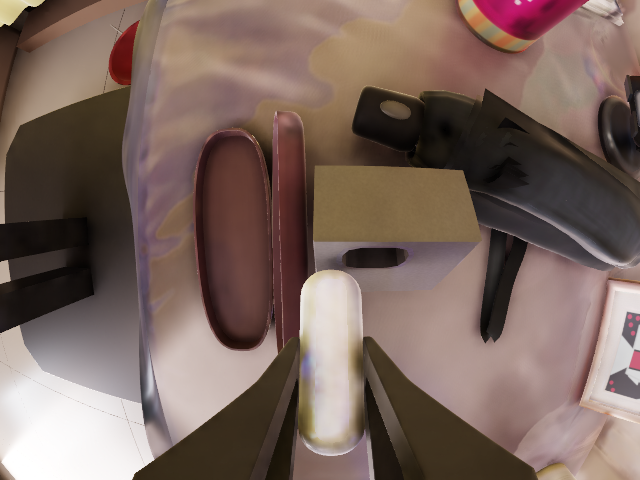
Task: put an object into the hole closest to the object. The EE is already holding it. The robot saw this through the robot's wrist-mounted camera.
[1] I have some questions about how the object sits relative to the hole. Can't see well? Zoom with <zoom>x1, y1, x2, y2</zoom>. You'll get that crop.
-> <zoom>110, 140, 450, 480</zoom>
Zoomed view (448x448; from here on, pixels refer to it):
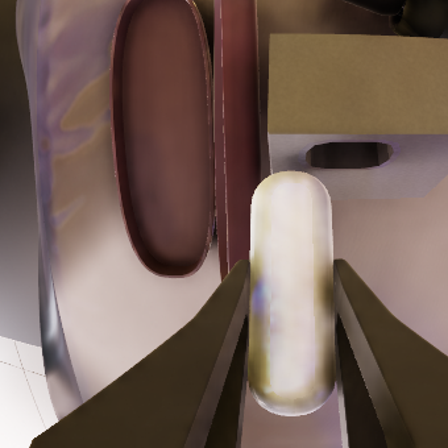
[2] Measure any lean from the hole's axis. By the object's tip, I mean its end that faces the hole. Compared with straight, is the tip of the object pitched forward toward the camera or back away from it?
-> The tip is pitched back away from the camera.
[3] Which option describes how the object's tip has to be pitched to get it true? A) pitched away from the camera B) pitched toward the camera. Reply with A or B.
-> B
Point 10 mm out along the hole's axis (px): (351, 188)
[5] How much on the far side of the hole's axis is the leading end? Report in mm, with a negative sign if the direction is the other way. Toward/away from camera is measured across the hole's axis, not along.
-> 5.5
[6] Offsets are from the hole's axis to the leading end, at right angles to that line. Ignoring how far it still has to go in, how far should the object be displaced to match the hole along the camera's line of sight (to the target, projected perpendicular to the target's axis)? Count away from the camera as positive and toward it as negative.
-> -5.5 mm
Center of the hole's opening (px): (349, 156)
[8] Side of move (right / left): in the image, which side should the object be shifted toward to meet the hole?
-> Right
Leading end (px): (290, 174)
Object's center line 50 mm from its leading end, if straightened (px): (290, 343)
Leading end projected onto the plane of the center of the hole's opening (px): (290, 165)
